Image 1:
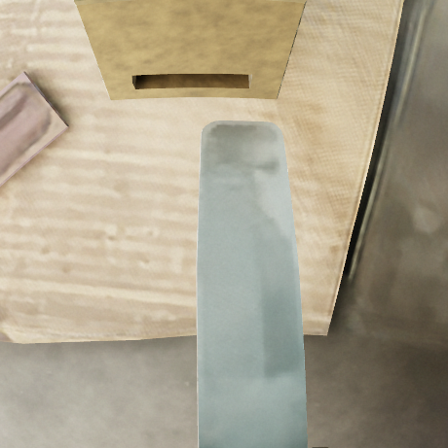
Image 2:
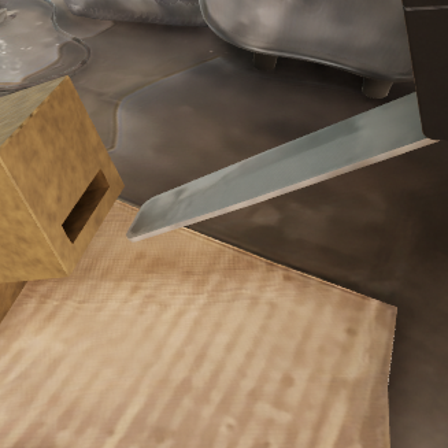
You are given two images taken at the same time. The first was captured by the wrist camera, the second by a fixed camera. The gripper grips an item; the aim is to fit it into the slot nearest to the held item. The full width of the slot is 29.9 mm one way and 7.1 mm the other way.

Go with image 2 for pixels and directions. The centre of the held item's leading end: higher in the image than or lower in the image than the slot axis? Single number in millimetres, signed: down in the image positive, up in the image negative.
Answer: 7.7
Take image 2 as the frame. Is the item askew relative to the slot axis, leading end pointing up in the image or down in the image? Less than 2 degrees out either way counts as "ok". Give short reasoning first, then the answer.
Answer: Leading end at x=134, y=221
50 mm back along its center line: x=274, y=170
If it were straight, that would be at x=288, y=199
The difference has a component of 31.0 px up in the image
At about 3.64 px/mm, that's 31.0 / 3.64 = 8.5 mm
Its tail end leans asin(8.5 / 50) = 10° that way, so its leading end points down in the image
Answer: down
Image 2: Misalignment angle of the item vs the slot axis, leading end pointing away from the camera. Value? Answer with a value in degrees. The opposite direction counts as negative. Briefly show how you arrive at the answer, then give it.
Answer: If it were straight, the item would be seen about 60° from end-on
It's seen about 54° from end-on
Its tail end leans 60 - 54 = 6° towards the camera, so its leading end points away from the camera
Answer: 6
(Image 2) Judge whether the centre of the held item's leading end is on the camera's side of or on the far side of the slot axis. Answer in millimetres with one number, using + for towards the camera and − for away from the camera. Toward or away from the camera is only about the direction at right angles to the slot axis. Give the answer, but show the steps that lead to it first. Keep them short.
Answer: Image 2: leading end at x=134, y=221, slot at x=87, y=204
Image 1: leading end at x=242, y=121, slot at x=191, y=80
Let g be the gap along the axis, d the offset away from image 2's camera, and s the offset downward in image 2
s ≈ 7.7 mm
In image 2 it looks 14.2 mm out along the axis: 0.82 g + 0.57 d - 0.01 s = 14.2
In image 1 it looks 14.3 mm across the axis (right is positive): 0.86 d - 0.51 s = 14.3
Solving: g = 2.7 mm, d = 21.2 mm
Answer: -21.2
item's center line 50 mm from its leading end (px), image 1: x=250, y=284
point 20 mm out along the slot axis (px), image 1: x=191, y=149
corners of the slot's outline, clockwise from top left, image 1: x=130, y=75, x=253, y=74, x=250, y=88, x=134, y=89
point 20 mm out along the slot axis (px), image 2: x=144, y=194
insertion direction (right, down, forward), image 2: [-0.79, 0.17, 0.59]
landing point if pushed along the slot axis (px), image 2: x=127, y=222
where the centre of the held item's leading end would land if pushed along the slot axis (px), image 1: x=242, y=113
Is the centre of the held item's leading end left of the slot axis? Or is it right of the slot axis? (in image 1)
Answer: right
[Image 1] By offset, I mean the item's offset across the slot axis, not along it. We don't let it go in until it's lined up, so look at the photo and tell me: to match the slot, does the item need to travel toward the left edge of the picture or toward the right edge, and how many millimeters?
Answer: Toward the left edge, 13.3 mm
